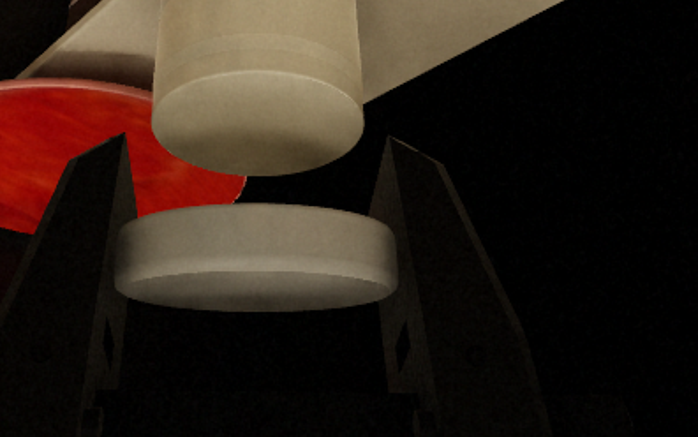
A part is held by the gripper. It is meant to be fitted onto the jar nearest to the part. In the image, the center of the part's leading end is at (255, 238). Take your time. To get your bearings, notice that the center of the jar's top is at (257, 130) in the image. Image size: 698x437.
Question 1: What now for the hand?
Swing the part's back end 9° toward the viewer, pivoting on its leading end. Shift the part 0.003 m away from the viewer. Then slide it straight on.
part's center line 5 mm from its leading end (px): (255, 269)
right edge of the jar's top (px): (364, 131)
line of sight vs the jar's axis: 61°
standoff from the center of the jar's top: 0.022 m
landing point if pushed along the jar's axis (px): (256, 122)
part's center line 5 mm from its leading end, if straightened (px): (255, 268)
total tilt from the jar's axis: 9°
